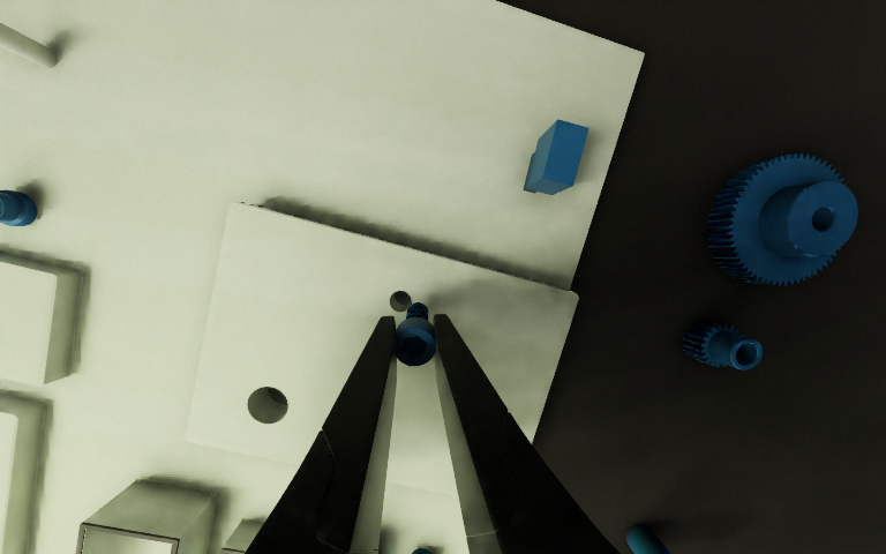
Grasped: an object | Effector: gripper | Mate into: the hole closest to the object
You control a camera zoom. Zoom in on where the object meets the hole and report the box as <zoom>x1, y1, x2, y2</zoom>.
<zoom>350, 270, 470, 390</zoom>
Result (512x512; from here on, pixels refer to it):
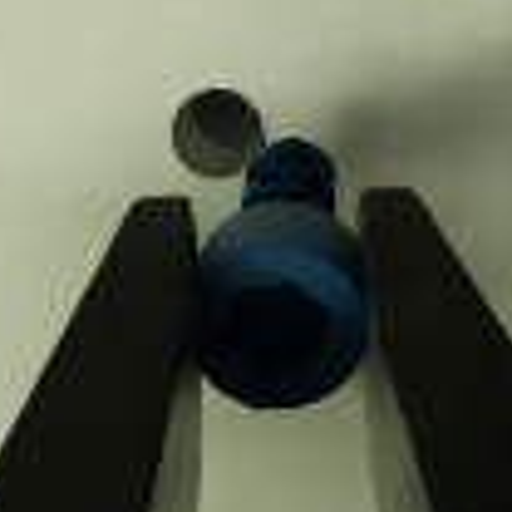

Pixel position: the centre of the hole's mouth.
(218, 133)

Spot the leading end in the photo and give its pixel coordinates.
(291, 177)

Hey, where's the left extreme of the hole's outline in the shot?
(171, 134)

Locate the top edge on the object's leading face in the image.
(290, 134)

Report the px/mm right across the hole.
10.2

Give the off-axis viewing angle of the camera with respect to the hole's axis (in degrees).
13°

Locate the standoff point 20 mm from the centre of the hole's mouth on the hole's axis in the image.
(189, 183)

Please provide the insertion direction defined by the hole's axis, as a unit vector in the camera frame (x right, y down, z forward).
[-0.05, -0.11, 0.99]

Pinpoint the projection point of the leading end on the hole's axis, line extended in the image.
(209, 147)

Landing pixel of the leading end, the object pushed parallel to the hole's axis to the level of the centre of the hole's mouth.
(294, 161)

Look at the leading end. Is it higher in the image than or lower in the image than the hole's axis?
Lower

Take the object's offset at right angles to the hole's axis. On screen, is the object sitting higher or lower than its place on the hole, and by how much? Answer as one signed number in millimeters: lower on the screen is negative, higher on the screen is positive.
-3 mm

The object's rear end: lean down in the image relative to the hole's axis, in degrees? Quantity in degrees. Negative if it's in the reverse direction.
8

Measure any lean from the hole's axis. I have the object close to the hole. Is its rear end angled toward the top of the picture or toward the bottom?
Bottom

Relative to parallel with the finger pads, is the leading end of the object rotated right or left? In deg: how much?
Right, 4°

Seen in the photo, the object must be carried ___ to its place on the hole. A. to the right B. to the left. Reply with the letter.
B
